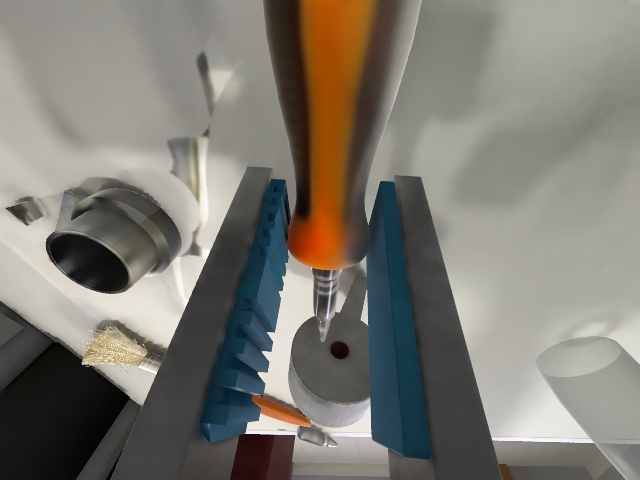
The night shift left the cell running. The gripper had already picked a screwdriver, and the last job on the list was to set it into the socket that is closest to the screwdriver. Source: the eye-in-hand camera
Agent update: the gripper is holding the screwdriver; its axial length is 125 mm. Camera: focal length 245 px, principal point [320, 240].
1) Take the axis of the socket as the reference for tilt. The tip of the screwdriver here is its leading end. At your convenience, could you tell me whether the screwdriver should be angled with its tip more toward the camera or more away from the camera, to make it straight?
Toward

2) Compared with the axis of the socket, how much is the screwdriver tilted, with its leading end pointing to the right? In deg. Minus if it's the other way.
6

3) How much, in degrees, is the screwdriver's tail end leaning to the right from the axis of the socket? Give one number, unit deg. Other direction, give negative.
-6
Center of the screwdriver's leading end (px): [322, 340]
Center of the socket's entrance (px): [339, 350]
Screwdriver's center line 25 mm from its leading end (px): [325, 294]
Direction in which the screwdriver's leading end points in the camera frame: [-0.02, 0.82, 0.56]
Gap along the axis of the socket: 0.0056 m
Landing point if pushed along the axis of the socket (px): [320, 348]
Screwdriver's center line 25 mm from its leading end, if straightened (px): [333, 294]
